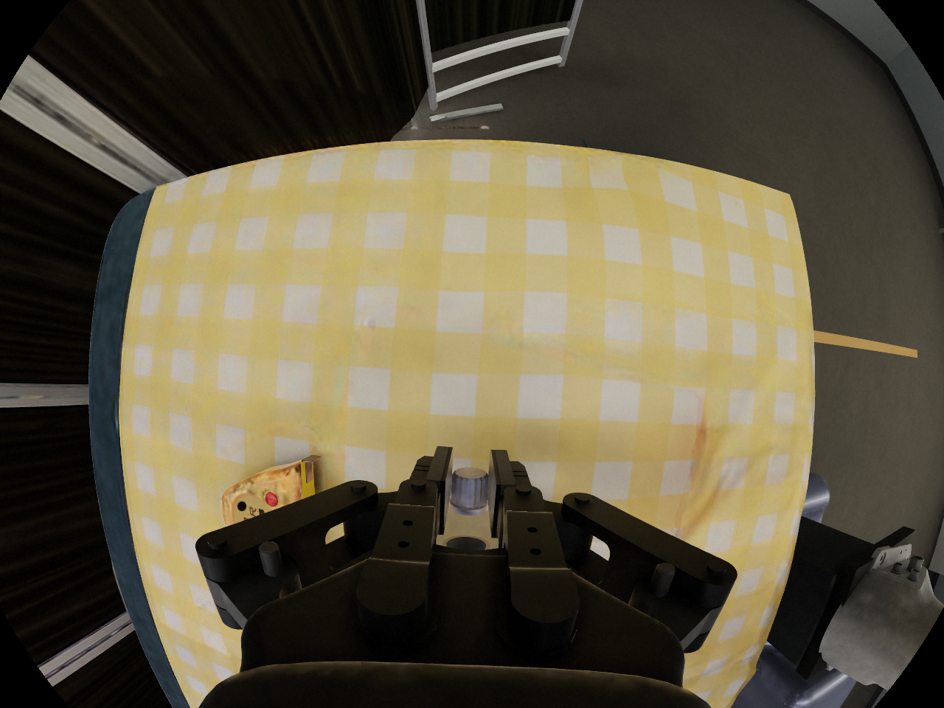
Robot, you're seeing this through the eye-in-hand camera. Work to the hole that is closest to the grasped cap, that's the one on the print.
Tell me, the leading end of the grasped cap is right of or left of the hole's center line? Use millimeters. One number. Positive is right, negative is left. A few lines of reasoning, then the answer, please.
Leading end at (468, 506), hole at (466, 545)
Gap along the axis ≈ 19.4 mm
Pushed straight in, it lands at (466, 545)
Its miss has a component of 0.7 px right
Scale that way ≈ 2.23 px/mm
Offset = 0.7 / 2.23 = 0.3 mm
So: 0.3
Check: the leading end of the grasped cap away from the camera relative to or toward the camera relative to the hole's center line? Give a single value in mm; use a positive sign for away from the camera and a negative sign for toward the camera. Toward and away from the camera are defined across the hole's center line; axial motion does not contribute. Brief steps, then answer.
Leading end at (468, 506), hole at (466, 545)
Gap along the axis ≈ 19.4 mm
Pushed straight in, it lands at (466, 545)
Its miss has a component of 0.4 px toward the camera
Scale that way ≈ 0.95 px/mm
Offset = 0.4 / 0.95 = 0.4 mm
So: -0.4
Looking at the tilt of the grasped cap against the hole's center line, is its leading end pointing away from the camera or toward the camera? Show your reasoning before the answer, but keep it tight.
Leading end at (468, 506)
10 mm back along its center line: (469, 486)
If it were straight, that would be at (469, 485)
The difference has a component of 0.7 px toward the camera
At about 0.67 px/mm, that's 0.7 / 0.67 = 1.0 mm
Its rear end leans asin(1.0 / 10) = 6° that way, so its leading end points away from the camera
So: Away
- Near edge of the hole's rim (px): (465, 553)
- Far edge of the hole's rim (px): (466, 536)
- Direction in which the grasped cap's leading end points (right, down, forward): [-0.05, 1.00, 0.05]
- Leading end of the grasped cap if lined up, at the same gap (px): (468, 506)
